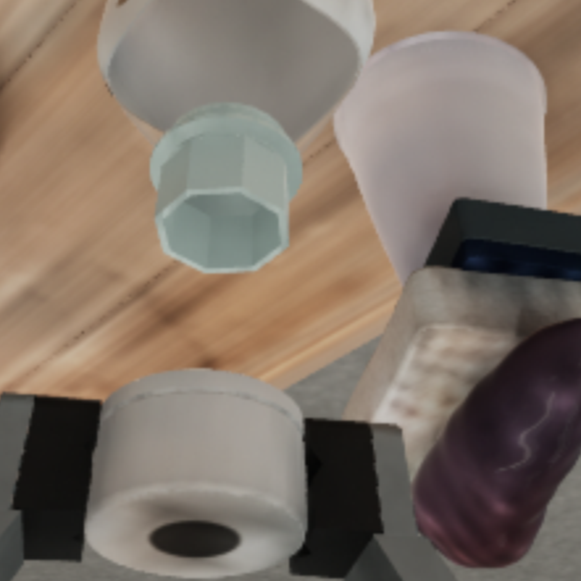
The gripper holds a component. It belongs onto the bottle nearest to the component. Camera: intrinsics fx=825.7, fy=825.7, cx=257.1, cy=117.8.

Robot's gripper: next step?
Shift the component 1.5 mm right. Then guide it straight on.
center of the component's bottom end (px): x=201, y=422
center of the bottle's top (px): x=222, y=232
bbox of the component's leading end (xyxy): [98, 366, 302, 468]
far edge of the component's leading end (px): x=198, y=468
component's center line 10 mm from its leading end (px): x=197, y=486
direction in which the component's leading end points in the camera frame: [0.00, -0.67, 0.74]
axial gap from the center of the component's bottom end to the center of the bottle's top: 38.0 mm
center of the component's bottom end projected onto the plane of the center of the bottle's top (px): x=214, y=232
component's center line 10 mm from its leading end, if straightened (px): x=196, y=486
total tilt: 1.2 deg
